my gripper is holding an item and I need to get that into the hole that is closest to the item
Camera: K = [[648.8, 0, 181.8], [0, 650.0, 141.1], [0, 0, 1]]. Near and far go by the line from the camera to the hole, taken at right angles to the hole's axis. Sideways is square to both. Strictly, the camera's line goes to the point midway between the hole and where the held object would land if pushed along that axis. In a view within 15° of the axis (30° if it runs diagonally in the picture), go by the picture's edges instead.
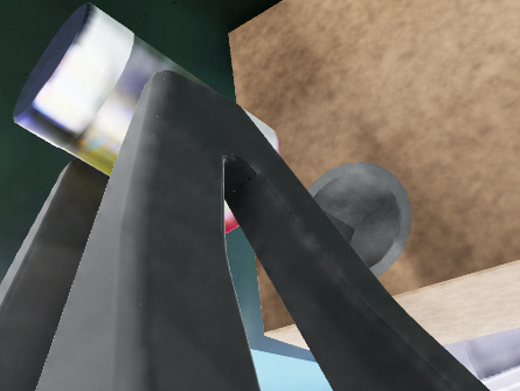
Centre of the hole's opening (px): (348, 222)
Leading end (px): (239, 181)
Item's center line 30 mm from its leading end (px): (73, 75)
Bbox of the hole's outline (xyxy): [302, 172, 399, 274]
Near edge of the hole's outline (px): (391, 247)
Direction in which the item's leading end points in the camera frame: [0.78, 0.50, 0.37]
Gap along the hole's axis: 31 mm
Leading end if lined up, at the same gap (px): (249, 162)
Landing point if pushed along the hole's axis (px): (340, 238)

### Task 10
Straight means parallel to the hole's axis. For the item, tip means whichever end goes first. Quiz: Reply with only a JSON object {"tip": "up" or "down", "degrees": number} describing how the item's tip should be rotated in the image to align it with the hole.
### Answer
{"tip": "up", "degrees": 2.0}

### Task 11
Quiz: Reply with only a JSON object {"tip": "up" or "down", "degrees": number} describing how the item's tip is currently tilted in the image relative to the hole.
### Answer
{"tip": "down", "degrees": 2.0}

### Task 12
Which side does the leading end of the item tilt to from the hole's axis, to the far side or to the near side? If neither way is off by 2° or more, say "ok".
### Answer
Near side
